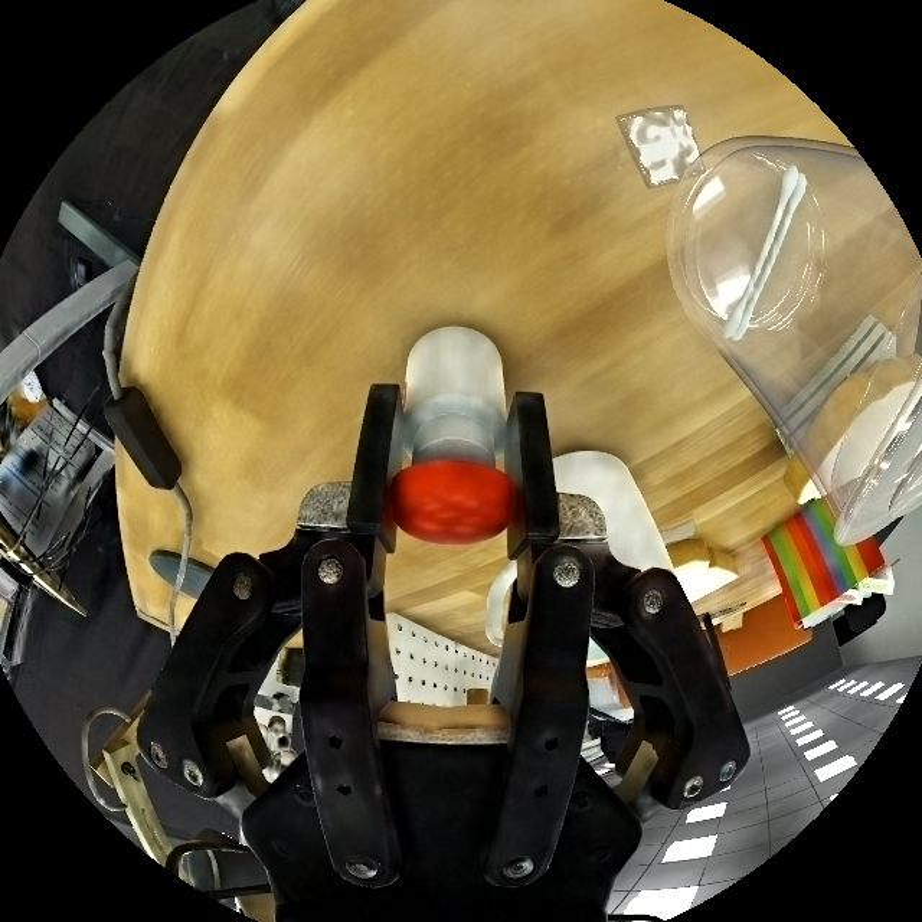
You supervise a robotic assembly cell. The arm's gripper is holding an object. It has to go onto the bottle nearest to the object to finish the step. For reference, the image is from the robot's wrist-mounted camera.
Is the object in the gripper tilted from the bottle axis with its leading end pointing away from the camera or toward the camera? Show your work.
If it were straight, the object would be seen about 52° from end-on
It's seen about 65° from end-on
Its back end leans 65 - 52 = 13° away from the camera, so its leading end points toward the camera
So: toward

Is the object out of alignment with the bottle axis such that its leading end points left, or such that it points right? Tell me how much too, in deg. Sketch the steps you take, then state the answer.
Leading end at (452, 489)
10 mm back along its center line: (451, 529)
If it were straight, that would be at (452, 525)
The difference has a component of 0.8 px left
At about 4.49 px/mm, that's 0.8 / 4.49 = 0.2 mm
Its back end leans asin(0.2 / 10) = 1° that way, so its leading end points right
So: 1° right

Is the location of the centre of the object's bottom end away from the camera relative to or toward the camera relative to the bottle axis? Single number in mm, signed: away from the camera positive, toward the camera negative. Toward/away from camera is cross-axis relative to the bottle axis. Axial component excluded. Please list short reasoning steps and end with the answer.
Leading end at (452, 489), bottle at (453, 470)
Gap along the axis ≈ 8.3 mm
Pushed straight on, it lands at (452, 464)
Its miss has a component of 6.3 px toward the camera
Scale that way ≈ 2.62 px/mm
Offset = 6.3 / 2.62 = 2.4 mm
So: -2.4

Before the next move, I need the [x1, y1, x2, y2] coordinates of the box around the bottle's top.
[411, 439, 495, 495]

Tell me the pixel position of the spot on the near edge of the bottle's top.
(453, 438)

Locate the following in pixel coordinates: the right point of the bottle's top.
(496, 470)

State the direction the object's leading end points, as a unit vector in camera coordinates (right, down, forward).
[0.02, -0.87, 0.49]
